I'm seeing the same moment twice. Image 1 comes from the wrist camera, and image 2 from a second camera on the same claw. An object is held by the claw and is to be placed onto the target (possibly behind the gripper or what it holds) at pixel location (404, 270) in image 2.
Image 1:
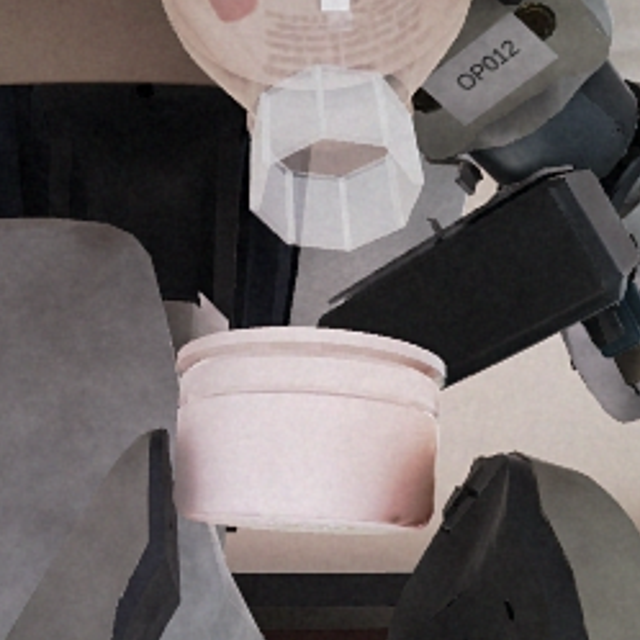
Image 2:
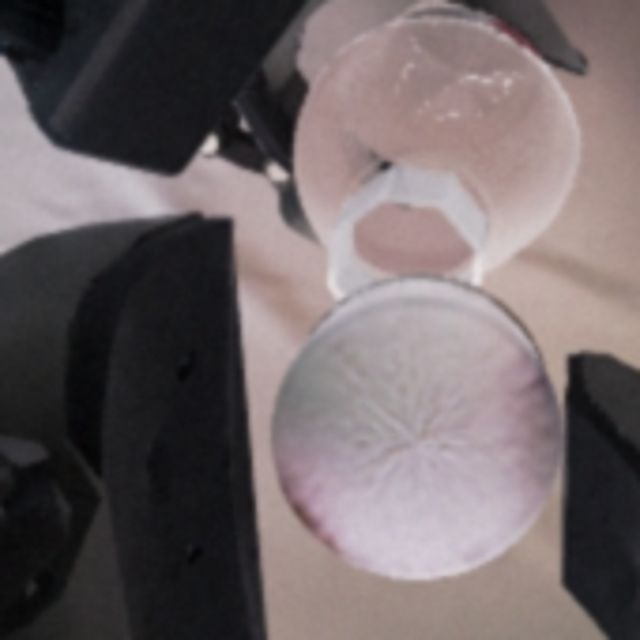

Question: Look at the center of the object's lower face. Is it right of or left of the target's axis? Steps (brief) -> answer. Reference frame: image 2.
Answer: Leading end at (420, 401), target at (404, 270)
Gap along the axis ≈ 33.9 mm
Pushed straight on, it lands at (439, 293)
Its miss has a component of 39.1 px right
Scale that way ≈ 5.99 px/mm
Offset = 39.1 / 5.99 = 6.5 mm
Answer: Right
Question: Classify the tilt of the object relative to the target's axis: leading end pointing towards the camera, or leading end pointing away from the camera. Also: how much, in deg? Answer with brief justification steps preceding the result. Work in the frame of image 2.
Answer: If it were straight, the object would be seen about 32° from end-on
It's seen about 15° from end-on
Its rear end leans 32 - 15 = 17° towards the camera, so its leading end points away from the camera
Answer: 17° away
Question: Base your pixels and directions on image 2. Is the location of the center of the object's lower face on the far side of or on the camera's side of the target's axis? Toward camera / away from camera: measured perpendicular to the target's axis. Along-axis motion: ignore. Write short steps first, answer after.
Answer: Image 2: leading end at (420, 401), target at (404, 270)
Image 1: leading end at (311, 368), target at (336, 195)
Let g be the gap along the axis, d the offset away from image 2's camera, and s the offset to the right in image 2
s ≈ 6.5 mm
In image 2 it looks 15.8 mm out along the axis: 0.4 g + 0.91 d - 0.05 s = 15.8
In image 1 it looks 21.1 mm out along the axis: 0.73 g - 0.63 d - 0.26 s = 21.1
Solving: g = 33.7 mm, d = 2.9 mm
Answer: Far side
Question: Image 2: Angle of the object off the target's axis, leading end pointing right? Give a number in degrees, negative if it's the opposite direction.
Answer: 0
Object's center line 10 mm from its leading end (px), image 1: (307, 446)
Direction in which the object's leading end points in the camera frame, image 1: [0.05, -0.96, 0.28]
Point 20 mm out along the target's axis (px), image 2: (389, 323)
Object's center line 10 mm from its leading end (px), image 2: (417, 423)
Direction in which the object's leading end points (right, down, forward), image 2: [0.01, -0.08, 1.00]
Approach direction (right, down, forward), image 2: [0.08, -0.37, 0.93]
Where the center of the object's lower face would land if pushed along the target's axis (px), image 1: (302, 175)
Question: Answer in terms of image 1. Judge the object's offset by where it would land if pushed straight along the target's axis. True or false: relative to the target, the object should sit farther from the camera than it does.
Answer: True
